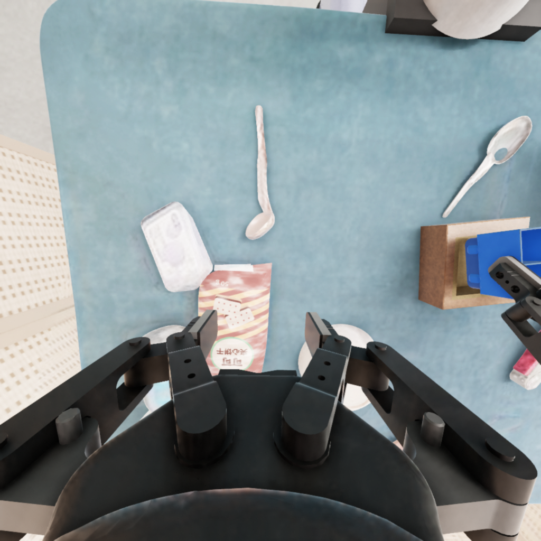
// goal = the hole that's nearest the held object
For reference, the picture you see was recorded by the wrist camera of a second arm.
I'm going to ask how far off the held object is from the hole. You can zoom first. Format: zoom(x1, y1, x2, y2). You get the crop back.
zoom(371, 140, 541, 310)
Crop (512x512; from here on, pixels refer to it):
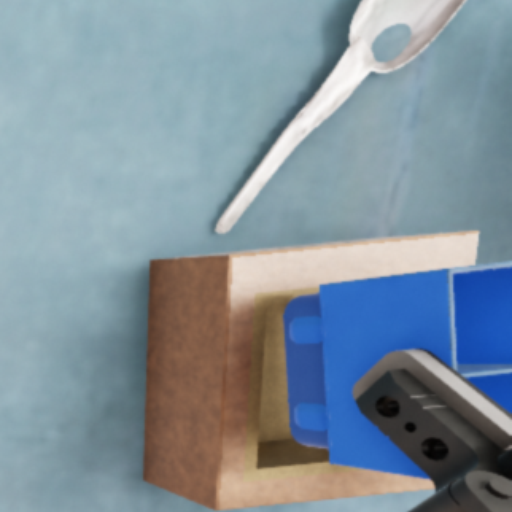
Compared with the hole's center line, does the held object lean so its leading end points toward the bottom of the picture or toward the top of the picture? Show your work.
Leading end at [362, 365]
30 mm back along its center line: [460, 365]
If it were straight, that would be at [462, 376]
The difference has a component of 10.9 px toward the top of the picture
At about 3.13 px/mm, that's 10.9 / 3.13 = 3.5 mm
Its tail end leans asin(3.5 / 30) = 7° that way, so its leading end points toward the bottom of the picture
=> Down
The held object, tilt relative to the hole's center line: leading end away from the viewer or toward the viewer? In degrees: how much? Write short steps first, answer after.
If it were straight, the held object would be seen about 49° from end-on
It's seen about 47° from end-on
Its tail end leans 49 - 47 = 2° toward the viewer, so its leading end points away from the viewer
=> Away, 2 deg
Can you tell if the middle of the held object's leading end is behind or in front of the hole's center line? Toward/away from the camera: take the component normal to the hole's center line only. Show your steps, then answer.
Leading end at [362, 365], hole at [344, 380]
Gap along the axis ≈ 13.0 mm
Pushed straight in, it lands at [326, 361]
Its miss has a component of 22.8 px toward the viewer
Scale that way ≈ 2.37 px/mm
Offset = 22.8 / 2.37 = 9.6 mm
=> In front
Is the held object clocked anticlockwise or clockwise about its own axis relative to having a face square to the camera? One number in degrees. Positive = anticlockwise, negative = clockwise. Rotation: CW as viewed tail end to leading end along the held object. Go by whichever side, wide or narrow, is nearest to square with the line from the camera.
6
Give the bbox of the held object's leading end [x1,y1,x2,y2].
[281, 280, 443, 448]
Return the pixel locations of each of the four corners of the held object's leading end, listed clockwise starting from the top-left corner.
[281, 297], [435, 280], [443, 432], [290, 448]
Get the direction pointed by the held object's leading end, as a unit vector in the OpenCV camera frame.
[0.01, -0.05, 1.00]
